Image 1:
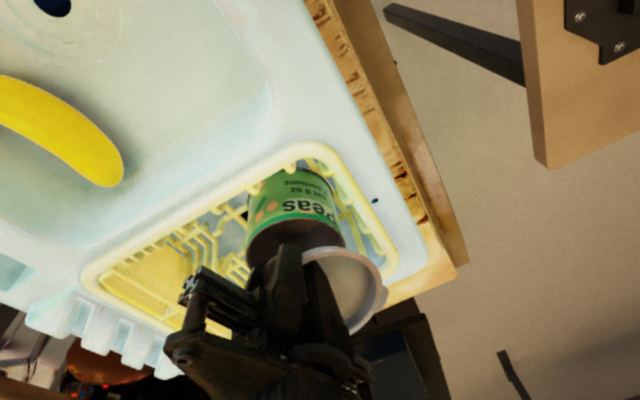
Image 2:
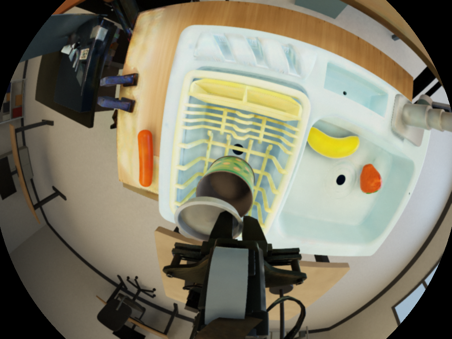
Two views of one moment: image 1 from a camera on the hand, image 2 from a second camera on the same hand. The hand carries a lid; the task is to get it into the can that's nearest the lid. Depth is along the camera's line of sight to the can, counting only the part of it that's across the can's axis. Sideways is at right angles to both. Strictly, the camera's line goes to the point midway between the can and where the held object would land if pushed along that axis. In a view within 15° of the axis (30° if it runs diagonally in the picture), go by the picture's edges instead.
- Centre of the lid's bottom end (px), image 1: (322, 289)
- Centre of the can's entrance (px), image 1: (296, 255)
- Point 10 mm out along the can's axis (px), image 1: (297, 268)
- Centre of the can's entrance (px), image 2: (223, 197)
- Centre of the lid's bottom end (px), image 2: (209, 217)
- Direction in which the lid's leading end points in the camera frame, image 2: [0.08, -0.55, 0.83]
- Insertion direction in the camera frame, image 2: [0.17, -0.33, 0.93]
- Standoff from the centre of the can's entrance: 27 mm
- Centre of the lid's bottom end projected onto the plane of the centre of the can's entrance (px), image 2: (215, 203)
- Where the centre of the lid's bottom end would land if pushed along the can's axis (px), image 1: (316, 255)

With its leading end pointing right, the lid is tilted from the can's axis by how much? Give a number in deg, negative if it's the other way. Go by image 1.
-8

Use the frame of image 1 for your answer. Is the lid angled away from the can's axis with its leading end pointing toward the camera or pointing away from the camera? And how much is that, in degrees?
Away, 12°

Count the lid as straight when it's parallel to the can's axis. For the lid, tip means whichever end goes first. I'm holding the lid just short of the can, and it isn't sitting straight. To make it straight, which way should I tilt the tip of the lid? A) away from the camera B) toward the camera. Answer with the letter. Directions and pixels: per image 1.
B

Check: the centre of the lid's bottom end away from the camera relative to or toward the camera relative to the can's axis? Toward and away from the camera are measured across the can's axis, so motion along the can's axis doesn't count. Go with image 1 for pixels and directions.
Away

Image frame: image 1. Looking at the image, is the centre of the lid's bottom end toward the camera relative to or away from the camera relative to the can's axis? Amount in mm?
Away, 2 mm

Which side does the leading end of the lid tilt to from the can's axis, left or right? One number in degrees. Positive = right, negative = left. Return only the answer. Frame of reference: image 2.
-9

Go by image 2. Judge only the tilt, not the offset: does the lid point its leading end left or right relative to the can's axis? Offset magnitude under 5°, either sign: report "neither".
Left

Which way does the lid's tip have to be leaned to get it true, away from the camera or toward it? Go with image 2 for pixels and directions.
Away
